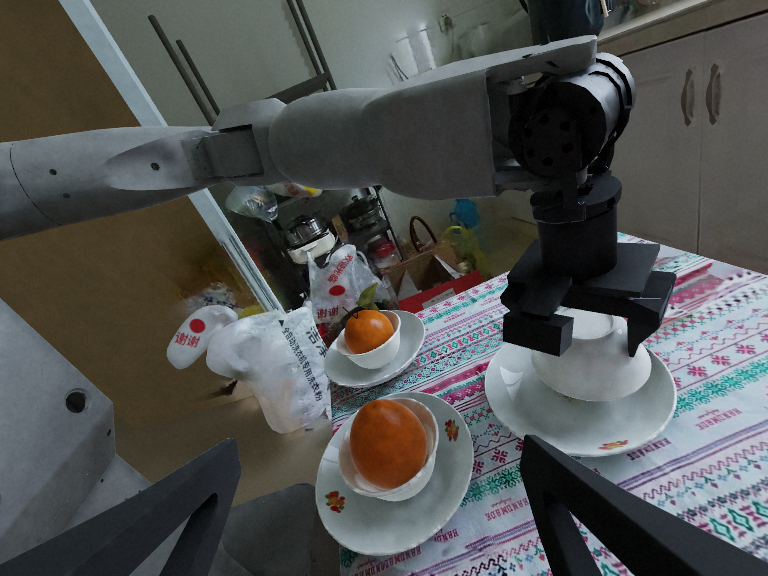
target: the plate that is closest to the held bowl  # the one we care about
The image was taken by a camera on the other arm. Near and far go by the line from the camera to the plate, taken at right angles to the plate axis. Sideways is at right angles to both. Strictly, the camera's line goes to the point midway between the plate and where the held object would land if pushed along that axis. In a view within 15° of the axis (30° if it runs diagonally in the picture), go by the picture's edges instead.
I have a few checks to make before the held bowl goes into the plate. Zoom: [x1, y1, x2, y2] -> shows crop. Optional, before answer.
[338, 146, 768, 576]
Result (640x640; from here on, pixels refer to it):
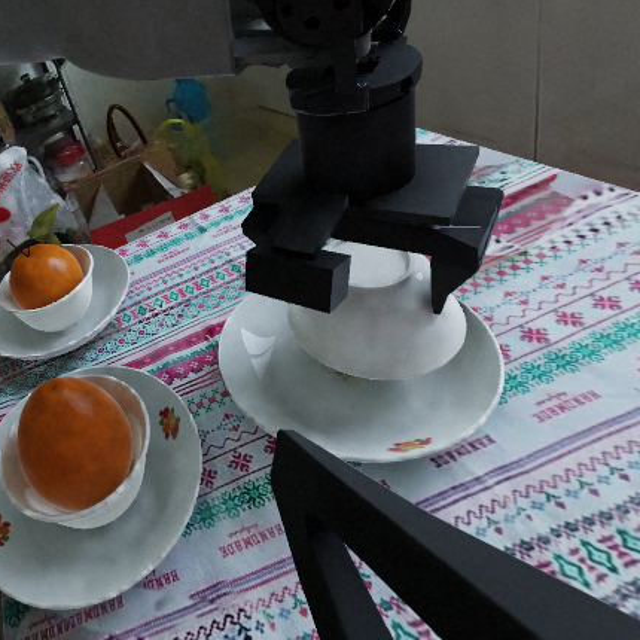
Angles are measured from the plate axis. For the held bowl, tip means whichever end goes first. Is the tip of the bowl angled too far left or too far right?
Too far left
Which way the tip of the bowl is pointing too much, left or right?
It points too much to the left.
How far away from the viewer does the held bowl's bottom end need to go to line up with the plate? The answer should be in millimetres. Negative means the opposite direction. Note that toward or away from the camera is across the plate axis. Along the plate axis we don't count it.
-21.8
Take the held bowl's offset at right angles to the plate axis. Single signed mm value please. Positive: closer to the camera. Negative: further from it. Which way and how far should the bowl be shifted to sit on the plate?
21.8
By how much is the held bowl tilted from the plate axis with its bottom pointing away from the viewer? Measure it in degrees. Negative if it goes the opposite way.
+4
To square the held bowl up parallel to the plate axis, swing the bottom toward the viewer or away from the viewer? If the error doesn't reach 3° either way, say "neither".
toward
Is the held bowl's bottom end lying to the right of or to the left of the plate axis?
right
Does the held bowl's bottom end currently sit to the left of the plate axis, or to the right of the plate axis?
right
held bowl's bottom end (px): x=369, y=316
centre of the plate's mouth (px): x=341, y=344
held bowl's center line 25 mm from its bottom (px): x=368, y=292
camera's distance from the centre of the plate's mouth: 42.3 cm
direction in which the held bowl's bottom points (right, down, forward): [0.35, 0.79, 0.51]
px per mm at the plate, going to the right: 1.6
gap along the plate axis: 6.0 mm
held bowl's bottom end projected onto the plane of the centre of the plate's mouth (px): x=370, y=321
